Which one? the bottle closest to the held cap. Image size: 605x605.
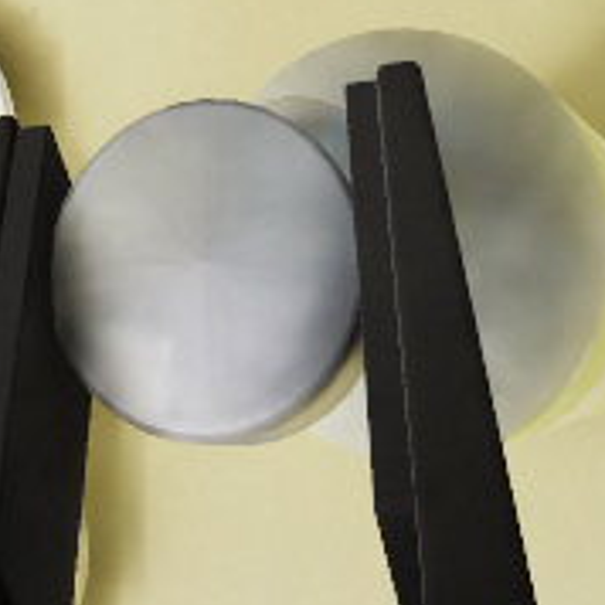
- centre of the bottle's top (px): (290, 206)
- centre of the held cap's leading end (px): (244, 286)
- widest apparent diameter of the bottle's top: 228 px
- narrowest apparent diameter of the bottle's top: 204 px
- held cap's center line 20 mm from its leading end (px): (209, 265)
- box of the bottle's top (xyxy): [190, 97, 394, 322]
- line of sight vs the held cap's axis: 10°
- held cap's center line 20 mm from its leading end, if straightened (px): (172, 279)
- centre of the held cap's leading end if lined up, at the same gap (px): (183, 179)
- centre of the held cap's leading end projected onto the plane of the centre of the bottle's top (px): (344, 295)
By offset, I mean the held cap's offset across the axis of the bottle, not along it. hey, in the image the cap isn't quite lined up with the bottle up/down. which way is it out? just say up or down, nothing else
down
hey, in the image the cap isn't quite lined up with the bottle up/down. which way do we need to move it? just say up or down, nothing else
up
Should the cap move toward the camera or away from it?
away
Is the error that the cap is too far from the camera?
No
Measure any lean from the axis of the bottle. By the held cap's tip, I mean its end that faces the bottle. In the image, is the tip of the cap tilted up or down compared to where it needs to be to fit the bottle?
down
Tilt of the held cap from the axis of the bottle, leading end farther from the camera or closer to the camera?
farther
